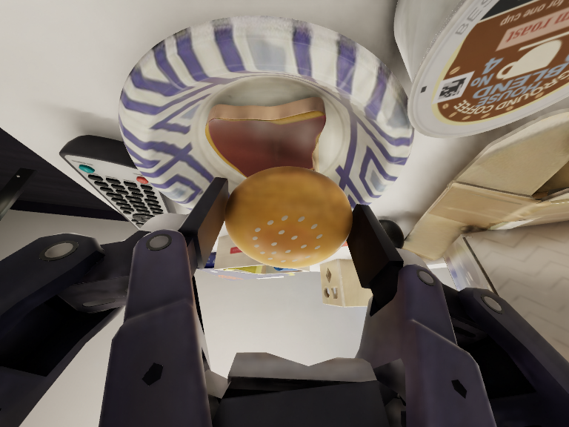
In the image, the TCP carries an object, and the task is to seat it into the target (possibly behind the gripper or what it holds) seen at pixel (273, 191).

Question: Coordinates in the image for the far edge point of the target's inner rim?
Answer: (275, 227)

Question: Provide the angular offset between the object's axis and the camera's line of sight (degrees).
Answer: 44°

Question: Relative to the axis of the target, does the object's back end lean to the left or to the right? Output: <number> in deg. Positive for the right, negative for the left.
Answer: -2

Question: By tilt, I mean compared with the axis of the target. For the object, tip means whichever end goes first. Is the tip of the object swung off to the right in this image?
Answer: Yes.

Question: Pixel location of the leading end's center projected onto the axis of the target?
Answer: (272, 220)

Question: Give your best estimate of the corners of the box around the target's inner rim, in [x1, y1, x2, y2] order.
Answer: [145, 70, 391, 227]

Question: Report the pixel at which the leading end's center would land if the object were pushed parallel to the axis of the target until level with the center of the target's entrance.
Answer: (287, 192)

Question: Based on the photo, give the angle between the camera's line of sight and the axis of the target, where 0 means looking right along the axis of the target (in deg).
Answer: 58°

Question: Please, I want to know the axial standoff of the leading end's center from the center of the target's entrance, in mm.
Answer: 20.0 mm

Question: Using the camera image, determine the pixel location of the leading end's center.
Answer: (288, 221)

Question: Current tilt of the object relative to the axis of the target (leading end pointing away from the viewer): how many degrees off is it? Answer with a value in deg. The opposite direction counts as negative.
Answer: 24

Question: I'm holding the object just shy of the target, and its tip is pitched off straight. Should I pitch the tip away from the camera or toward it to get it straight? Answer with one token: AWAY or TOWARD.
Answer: TOWARD

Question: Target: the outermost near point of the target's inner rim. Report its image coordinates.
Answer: (265, 69)

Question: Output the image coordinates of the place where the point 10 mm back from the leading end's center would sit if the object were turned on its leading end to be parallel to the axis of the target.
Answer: (288, 237)

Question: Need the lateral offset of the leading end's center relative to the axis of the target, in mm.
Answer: 9.3 mm
